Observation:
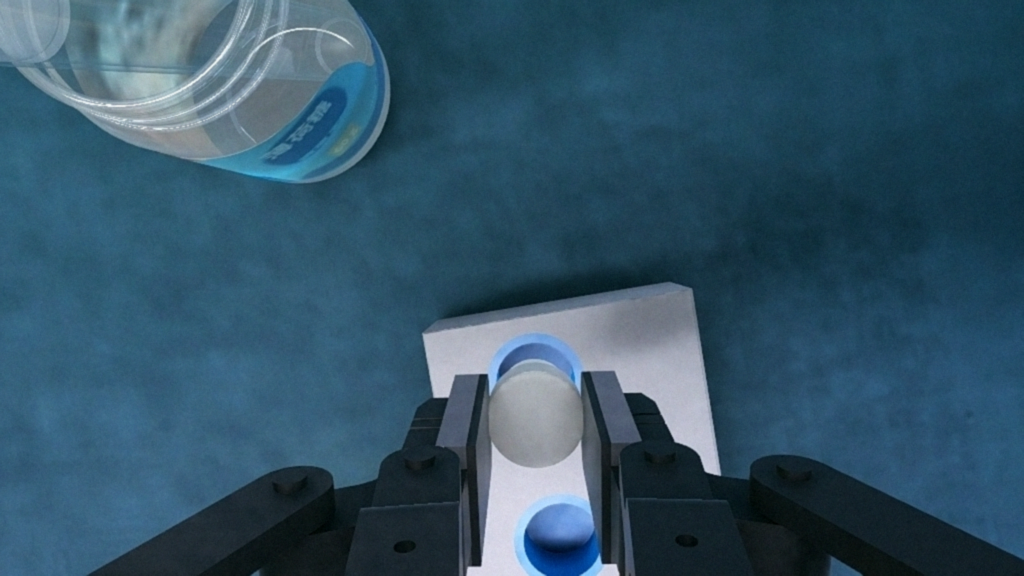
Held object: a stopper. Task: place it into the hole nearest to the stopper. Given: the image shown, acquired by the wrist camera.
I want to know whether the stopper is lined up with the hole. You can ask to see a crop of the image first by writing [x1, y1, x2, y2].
[460, 300, 620, 460]
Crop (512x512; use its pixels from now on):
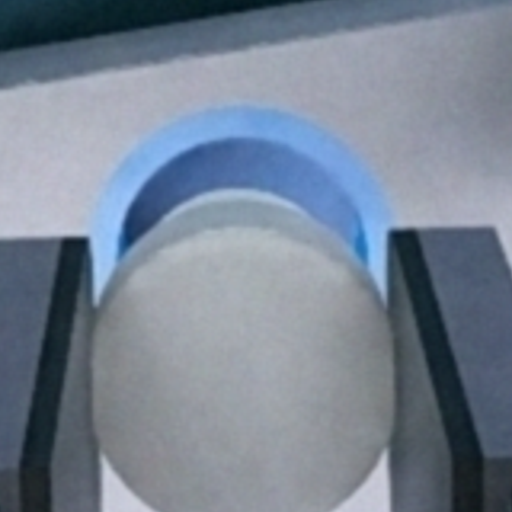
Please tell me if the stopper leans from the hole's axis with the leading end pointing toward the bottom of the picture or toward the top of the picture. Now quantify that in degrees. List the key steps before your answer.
Leading end at (237, 293)
30 mm back along its center line: (242, 385)
If it were straight, that would be at (240, 387)
The difference has a component of 2.4 px toward the top of the picture
At about 15.35 px/mm, that's 2.4 / 15.35 = 0.2 mm
Its tail end leans asin(0.2 / 30) = 0° that way
Answer: 0 degrees
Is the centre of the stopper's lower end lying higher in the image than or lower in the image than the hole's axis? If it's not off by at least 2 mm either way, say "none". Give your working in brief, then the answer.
Leading end at (237, 293), hole at (242, 262)
Gap along the axis ≈ 29.6 mm
Pushed straight in, it lands at (235, 226)
Its miss has a component of 36.1 px toward the top of the picture
Scale that way ≈ 11.08 px/mm
Offset = 36.1 / 11.08 = 3.3 mm
Answer: Higher
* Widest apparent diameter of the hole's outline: 253 px
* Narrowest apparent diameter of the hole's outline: 248 px
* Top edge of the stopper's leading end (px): (238, 186)
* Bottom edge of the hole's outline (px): (242, 387)
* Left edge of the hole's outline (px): (116, 261)
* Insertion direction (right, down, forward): [0.02, -0.06, 1.00]
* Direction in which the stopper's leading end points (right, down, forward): [0.02, -0.06, 1.00]
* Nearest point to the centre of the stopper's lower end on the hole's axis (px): (245, 335)
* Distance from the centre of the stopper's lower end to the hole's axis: 3.3 mm
